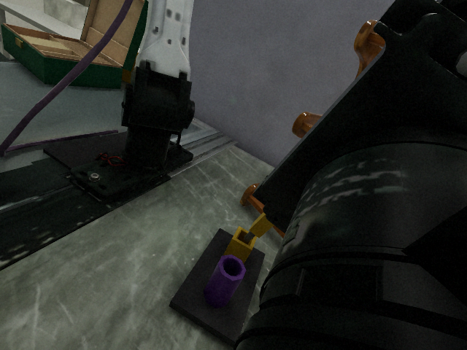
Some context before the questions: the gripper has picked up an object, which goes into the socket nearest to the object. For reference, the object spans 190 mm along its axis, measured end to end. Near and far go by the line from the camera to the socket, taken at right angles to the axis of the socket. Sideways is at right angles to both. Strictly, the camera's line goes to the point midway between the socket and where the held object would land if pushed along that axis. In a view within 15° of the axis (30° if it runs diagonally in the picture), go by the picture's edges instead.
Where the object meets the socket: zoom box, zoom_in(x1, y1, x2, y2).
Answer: zoom_in(200, 180, 300, 280)
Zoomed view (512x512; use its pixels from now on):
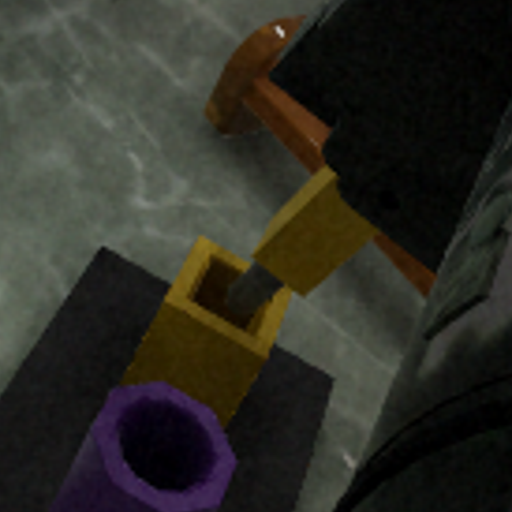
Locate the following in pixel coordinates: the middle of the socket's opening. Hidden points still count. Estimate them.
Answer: (231, 293)
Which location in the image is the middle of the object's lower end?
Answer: (236, 304)
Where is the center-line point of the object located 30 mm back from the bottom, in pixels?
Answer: (307, 238)
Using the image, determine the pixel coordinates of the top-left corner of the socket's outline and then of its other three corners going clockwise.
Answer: (210, 254), (273, 289), (254, 335), (188, 297)
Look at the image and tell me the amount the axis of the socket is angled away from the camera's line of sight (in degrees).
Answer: 49°
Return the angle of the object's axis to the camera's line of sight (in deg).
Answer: 42°
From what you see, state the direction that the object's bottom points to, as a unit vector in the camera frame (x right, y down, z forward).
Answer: [-0.46, 0.64, 0.61]
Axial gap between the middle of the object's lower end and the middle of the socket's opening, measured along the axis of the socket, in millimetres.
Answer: 2.3 mm
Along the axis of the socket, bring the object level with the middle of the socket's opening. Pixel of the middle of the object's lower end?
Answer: (232, 311)
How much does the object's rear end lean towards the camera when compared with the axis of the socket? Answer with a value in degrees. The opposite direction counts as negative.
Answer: 8
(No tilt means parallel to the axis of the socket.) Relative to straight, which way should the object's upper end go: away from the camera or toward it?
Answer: Its upper end should go away from the camera.
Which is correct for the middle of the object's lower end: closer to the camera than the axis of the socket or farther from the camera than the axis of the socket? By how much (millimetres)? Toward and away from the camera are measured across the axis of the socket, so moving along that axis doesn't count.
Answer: closer, 4.9 mm
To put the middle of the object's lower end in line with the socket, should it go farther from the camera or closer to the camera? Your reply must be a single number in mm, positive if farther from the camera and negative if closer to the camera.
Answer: 4.9
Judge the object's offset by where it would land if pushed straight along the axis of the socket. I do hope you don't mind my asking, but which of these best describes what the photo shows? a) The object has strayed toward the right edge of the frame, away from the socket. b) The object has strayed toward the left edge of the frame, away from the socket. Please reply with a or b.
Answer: a
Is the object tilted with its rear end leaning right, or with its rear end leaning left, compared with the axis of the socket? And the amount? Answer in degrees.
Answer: right, 12°
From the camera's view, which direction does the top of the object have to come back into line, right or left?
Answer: Left
